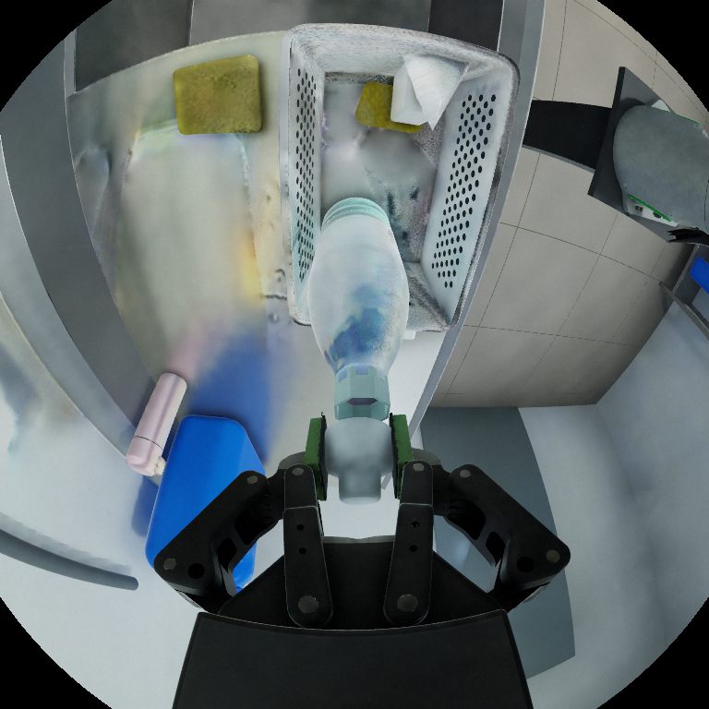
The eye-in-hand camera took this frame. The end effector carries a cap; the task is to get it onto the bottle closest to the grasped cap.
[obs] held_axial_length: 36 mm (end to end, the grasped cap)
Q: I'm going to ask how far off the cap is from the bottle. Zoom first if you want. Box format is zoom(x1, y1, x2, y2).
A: zoom(260, 380, 420, 540)
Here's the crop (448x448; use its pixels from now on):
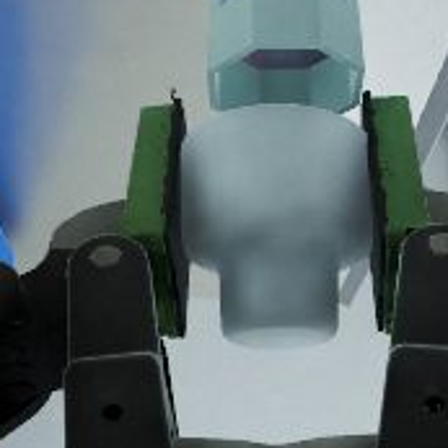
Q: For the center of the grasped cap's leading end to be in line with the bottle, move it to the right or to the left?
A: right
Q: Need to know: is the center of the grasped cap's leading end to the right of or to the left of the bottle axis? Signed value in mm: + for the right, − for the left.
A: -2
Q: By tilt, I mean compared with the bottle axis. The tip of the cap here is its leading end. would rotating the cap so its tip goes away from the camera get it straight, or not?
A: yes
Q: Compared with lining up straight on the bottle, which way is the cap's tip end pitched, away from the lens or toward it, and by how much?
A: Toward the lens, 3°
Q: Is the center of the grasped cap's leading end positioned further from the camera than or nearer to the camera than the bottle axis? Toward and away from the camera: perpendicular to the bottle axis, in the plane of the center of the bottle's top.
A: further
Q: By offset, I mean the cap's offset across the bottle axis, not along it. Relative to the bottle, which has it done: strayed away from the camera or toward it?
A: away
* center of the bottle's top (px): [285, 90]
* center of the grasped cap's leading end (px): [276, 147]
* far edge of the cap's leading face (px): [277, 186]
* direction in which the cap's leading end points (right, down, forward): [-0.01, -0.74, 0.67]
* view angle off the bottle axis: 56 deg
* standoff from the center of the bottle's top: 6 mm
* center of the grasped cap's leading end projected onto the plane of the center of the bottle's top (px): [275, 118]
